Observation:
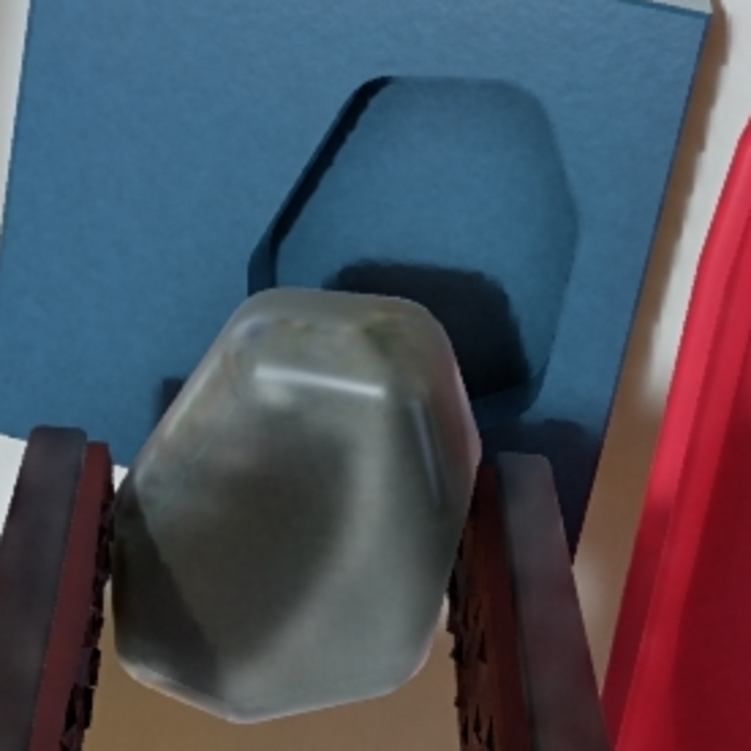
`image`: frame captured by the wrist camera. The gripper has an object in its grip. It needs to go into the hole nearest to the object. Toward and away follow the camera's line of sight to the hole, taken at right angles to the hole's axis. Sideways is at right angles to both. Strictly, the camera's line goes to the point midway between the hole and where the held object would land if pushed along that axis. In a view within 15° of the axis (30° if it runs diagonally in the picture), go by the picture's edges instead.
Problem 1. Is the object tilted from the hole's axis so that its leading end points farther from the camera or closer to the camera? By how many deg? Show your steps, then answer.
If it were straight, the object would be seen about 28° from end-on
It's seen about 33° from end-on
Its back end leans 33 - 28 = 5° farther from the camera, so its leading end points closer to the camera
Answer: Closer, 5°
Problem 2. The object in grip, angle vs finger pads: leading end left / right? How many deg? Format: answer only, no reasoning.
Right, 13°
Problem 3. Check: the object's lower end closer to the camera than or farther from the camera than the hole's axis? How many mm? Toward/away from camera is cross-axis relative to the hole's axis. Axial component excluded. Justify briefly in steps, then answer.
Leading end at (307, 459), hole at (405, 270)
Gap along the axis ≈ 15.9 mm
Pushed straight in, it lands at (338, 398)
Its miss has a component of 144.9 px farther from the camera
Scale that way ≈ 8.33 px/mm
Offset = 144.9 / 8.33 = 17.4 mm
Answer: Farther, 17.4 mm
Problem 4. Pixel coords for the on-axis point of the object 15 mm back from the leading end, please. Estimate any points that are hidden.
(272, 539)
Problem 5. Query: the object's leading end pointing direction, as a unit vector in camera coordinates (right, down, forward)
[0.20, -0.33, 0.92]
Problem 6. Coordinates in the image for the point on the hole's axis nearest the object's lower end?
(379, 319)
